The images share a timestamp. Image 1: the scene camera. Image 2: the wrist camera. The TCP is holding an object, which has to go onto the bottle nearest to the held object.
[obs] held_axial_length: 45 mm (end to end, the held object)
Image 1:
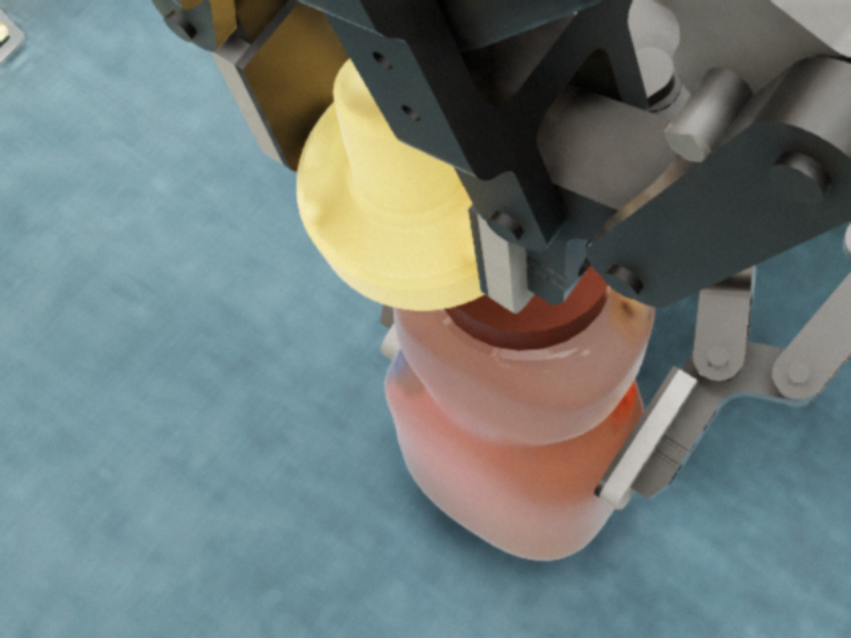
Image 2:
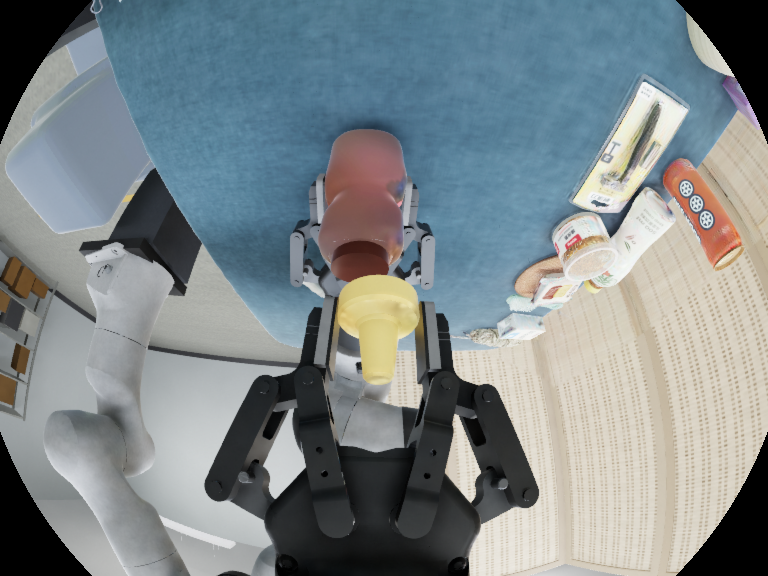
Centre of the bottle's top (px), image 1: [523, 251]
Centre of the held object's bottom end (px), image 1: [428, 201]
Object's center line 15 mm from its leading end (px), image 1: [416, 165]
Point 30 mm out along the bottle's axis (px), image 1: [528, 166]
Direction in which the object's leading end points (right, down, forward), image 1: [0.13, 0.31, 0.94]
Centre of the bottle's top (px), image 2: [359, 269]
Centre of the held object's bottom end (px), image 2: [378, 300]
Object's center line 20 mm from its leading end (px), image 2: [378, 333]
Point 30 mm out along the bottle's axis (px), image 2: [358, 314]
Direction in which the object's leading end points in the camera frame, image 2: [0.00, -0.78, 0.63]
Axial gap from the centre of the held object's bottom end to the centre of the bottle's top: 28.6 mm
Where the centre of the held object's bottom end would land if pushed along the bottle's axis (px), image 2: [378, 256]
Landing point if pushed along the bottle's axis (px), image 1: [434, 278]

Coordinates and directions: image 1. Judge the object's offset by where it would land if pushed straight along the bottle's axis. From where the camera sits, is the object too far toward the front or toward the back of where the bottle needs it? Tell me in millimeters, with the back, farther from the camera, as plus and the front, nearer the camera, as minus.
-6.2 mm

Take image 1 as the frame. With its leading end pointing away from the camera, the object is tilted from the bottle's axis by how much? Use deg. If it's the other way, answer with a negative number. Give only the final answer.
9

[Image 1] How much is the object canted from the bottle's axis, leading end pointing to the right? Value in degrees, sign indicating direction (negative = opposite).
5
